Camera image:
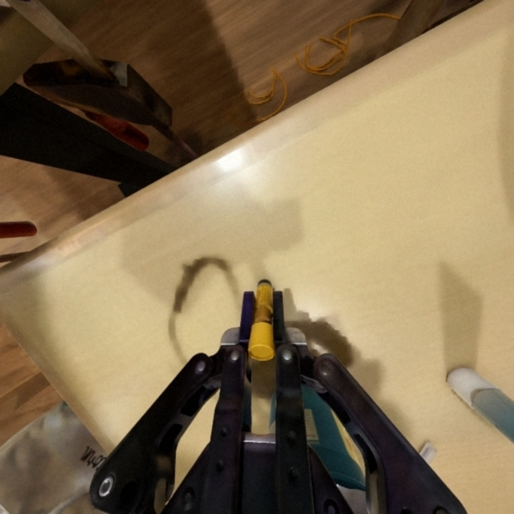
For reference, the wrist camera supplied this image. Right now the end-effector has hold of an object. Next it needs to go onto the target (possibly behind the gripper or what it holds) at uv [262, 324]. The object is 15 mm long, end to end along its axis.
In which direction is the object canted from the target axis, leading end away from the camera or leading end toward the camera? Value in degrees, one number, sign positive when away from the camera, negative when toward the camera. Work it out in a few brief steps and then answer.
Leading end at (262, 329)
10 mm back along its center line: (261, 344)
If it were straight, that would be at (262, 340)
The difference has a component of 4.6 px away from the camera
At about 1.48 px/mm, that's 4.6 / 1.48 = 3.1 mm
Its tail end leans asin(3.1 / 10) = 18° that way, so its leading end points toward the camera
=> -18
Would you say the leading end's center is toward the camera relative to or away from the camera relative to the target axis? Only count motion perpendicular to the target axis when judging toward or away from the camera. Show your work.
Leading end at (262, 329), target at (262, 324)
Gap along the axis ≈ 3.5 mm
Pushed straight on, it lands at (262, 326)
Its miss has a component of 2.3 px away from the camera
Scale that way ≈ 1.36 px/mm
Offset = 2.3 / 1.36 = 1.7 mm
=> Away
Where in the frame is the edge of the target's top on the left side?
(253, 323)
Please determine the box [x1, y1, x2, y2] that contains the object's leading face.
[250, 321, 274, 337]
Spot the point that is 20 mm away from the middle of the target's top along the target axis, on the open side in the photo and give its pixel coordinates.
(261, 346)
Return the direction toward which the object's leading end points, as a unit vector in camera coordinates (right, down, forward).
[0.07, -0.52, 0.85]
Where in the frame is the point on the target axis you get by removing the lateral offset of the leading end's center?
(262, 327)
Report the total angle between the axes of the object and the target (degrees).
18
